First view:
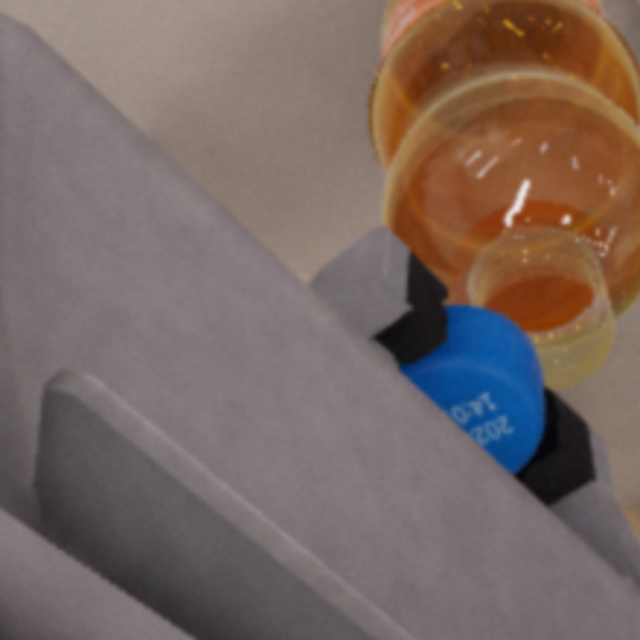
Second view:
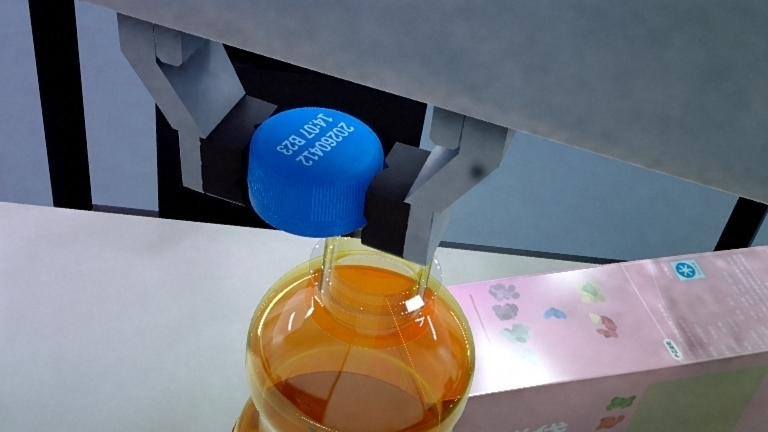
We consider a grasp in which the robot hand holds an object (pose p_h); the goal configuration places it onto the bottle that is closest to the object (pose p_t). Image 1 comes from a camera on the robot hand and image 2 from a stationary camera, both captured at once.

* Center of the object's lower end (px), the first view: [455, 372]
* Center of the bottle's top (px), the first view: [541, 315]
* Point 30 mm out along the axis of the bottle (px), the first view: [560, 426]
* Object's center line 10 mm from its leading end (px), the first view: [456, 412]
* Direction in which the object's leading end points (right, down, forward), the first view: [-0.03, -0.44, 0.90]
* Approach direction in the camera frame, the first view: [-0.05, -0.45, 0.89]
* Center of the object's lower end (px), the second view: [314, 195]
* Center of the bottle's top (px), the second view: [377, 258]
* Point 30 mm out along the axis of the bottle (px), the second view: [394, 157]
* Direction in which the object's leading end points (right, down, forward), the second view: [-0.11, 0.75, 0.66]
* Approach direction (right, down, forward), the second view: [-0.13, 0.75, 0.65]
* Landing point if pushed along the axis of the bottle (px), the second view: [306, 265]
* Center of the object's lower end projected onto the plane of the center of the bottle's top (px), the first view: [451, 299]
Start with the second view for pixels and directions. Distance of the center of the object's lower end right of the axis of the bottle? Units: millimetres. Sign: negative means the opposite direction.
-16
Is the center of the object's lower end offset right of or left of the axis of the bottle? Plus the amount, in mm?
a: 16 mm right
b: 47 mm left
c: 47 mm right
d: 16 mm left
d
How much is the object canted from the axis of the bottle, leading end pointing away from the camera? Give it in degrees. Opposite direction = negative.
0
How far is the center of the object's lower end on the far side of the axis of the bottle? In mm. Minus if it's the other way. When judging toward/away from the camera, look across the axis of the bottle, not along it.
-5
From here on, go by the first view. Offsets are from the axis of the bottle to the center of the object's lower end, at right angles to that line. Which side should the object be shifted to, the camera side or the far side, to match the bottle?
The far side, 6 mm.
